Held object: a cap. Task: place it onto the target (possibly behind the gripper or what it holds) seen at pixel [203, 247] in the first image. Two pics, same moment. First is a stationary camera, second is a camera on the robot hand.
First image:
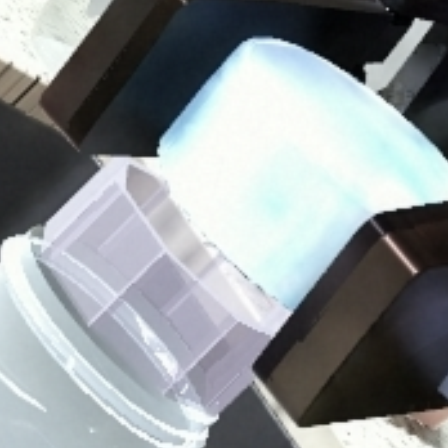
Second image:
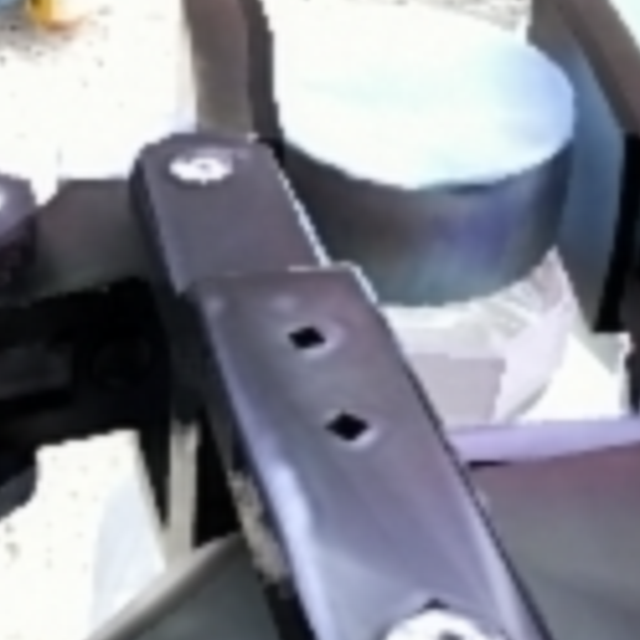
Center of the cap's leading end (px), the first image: [281, 240]
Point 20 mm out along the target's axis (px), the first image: [339, 115]
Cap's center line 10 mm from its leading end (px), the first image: [341, 168]
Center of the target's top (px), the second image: [453, 262]
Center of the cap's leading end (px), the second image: [398, 205]
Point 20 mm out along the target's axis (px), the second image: [476, 120]
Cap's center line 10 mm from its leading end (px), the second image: [409, 123]
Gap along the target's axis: 7.4 mm
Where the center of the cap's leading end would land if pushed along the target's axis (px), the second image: [391, 255]
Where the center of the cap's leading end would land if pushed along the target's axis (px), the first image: [231, 289]
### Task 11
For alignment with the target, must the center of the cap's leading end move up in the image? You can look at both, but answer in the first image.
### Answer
Yes
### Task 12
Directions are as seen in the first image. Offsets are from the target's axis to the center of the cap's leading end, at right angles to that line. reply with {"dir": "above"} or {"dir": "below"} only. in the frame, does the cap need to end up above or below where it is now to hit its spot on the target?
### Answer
{"dir": "above"}
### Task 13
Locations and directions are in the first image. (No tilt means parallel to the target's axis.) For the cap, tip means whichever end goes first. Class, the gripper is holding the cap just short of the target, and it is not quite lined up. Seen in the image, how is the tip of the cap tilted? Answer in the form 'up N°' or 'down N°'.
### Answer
down 6°
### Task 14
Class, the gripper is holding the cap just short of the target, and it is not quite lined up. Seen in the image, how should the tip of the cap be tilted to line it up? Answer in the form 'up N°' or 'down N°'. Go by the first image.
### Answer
up 6°
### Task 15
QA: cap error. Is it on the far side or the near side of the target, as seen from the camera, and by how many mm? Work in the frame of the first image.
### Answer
Near side, 3.8 mm
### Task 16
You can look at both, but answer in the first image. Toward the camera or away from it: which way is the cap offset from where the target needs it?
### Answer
Toward
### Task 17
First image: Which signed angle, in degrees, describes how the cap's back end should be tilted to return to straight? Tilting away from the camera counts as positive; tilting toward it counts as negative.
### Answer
+7°
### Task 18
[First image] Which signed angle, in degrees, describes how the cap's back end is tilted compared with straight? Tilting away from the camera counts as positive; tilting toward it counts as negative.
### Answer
-7°
